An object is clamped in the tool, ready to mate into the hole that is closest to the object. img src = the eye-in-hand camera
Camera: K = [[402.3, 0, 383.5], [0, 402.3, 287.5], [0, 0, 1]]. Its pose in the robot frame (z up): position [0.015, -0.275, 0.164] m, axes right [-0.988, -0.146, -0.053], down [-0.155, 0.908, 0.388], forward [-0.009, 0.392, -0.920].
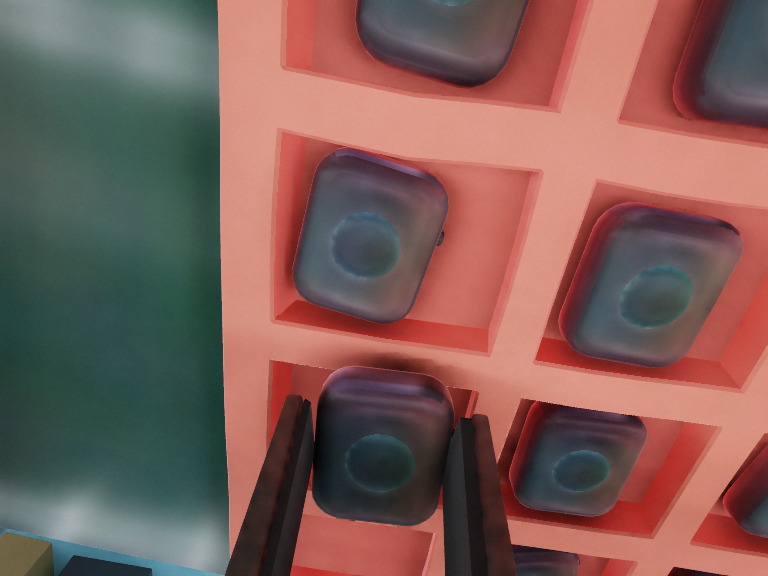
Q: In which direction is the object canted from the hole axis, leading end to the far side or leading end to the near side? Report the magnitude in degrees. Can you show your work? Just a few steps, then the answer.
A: If it were straight, the object would be seen about 43° from end-on
It's seen about 37° from end-on
Its rear end leans 43 - 37 = 6° to the near side, so its leading end points to the far side
=> Far side, 6 degrees
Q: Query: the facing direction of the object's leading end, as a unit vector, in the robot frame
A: [0.00, 0.10, -0.99]
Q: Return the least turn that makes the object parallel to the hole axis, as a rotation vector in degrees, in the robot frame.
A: [-6, 0, 0]
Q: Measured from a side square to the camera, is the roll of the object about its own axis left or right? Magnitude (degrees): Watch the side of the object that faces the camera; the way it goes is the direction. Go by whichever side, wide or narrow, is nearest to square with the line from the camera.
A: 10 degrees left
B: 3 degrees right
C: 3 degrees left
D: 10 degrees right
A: B
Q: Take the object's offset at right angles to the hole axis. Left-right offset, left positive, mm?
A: -5.1 mm
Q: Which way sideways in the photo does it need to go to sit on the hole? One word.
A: left
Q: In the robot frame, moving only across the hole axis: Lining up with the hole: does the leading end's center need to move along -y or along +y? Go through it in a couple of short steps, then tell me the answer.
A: Move right ≈ -5.1 mm, along [-1.00, -0.05, 0.00]
Move to the far side ≈ 13.0 mm, along [-0.05, 1.00, 0.00]
y: -5.1 × -0.05 + 13.0 × 1.0 = 13.3 mm
=> +y
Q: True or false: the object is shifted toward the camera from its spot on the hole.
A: True
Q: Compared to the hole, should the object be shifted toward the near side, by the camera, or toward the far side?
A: Toward the far side, 13.0 mm.
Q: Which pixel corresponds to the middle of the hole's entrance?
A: (365, 440)
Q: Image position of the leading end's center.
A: (381, 436)
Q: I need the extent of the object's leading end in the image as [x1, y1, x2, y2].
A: [315, 359, 455, 504]
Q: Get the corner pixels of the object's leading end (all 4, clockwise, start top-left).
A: (325, 359), (455, 375), (431, 504), (315, 490)
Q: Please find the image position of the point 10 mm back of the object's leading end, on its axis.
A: (380, 458)
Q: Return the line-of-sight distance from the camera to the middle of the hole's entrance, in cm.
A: 15.1 cm
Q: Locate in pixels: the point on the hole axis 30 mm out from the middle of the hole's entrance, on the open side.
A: (355, 519)
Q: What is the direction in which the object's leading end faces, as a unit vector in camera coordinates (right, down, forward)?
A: [0.04, -0.29, 0.95]
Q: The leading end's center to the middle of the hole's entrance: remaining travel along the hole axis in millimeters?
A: 10.9 mm
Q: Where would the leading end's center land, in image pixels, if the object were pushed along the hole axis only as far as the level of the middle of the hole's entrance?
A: (383, 412)
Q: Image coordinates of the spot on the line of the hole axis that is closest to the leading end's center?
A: (362, 465)
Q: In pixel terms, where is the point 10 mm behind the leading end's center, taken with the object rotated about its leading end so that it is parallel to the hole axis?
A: (379, 461)
